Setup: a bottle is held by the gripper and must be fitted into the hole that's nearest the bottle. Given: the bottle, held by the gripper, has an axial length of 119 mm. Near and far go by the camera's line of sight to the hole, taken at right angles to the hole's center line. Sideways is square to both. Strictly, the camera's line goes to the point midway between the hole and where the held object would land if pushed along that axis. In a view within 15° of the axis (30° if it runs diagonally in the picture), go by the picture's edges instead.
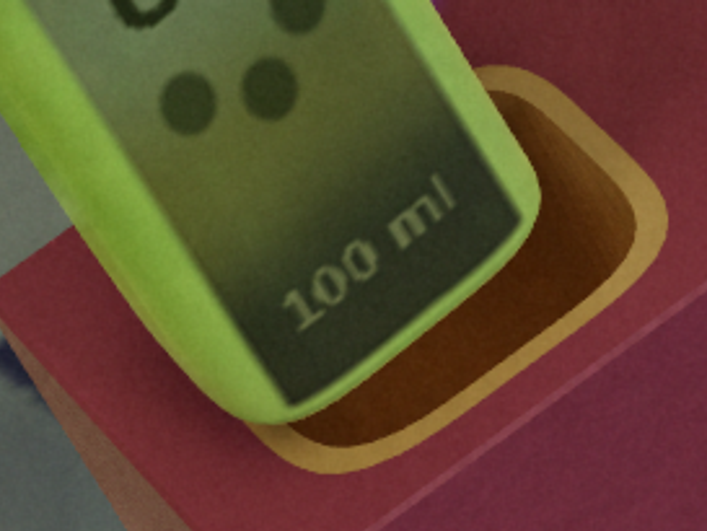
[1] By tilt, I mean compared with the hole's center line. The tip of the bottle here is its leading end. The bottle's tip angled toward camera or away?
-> away

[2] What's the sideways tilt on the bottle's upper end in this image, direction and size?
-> Left, 3.2°

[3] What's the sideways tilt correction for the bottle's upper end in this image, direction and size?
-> Right, 3.2°

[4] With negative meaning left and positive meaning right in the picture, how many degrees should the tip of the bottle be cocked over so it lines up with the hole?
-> -3.2°

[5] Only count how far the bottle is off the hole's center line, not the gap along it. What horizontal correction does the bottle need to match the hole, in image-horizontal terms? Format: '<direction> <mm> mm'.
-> right 6 mm

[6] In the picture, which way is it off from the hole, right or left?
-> left

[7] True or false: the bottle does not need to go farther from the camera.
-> True

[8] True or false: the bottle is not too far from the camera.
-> False
